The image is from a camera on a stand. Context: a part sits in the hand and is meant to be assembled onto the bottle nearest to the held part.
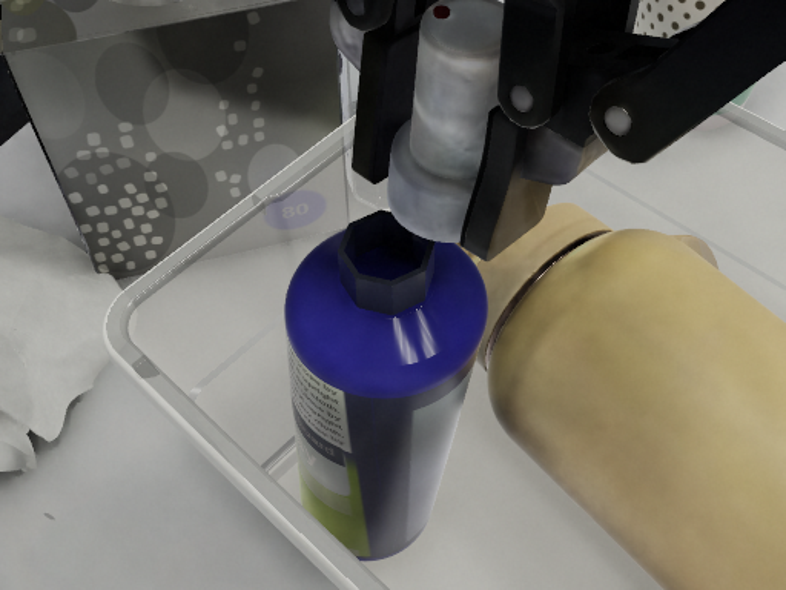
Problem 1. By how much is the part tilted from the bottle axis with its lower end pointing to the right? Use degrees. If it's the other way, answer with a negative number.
-1

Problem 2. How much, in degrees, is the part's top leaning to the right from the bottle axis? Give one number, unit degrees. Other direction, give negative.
+1
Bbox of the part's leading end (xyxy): [387, 152, 510, 243]
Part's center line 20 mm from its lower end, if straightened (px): x=451, y=131

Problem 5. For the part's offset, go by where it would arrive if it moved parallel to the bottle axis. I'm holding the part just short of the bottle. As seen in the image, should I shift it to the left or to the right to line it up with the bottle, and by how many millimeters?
To the left, 14.1 mm

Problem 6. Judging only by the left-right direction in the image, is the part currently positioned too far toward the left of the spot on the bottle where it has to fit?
No
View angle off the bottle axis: 39 deg
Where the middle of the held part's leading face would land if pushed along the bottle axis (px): x=446, y=230

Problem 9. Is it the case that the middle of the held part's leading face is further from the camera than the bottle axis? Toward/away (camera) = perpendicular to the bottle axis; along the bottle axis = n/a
Yes
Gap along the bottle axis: 12.0 mm

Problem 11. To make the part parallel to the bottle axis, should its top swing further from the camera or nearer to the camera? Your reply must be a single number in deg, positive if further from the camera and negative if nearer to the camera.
-1

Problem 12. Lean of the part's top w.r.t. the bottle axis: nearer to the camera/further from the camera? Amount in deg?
Further, 1 deg
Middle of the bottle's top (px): x=386, y=246
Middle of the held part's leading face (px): x=448, y=195
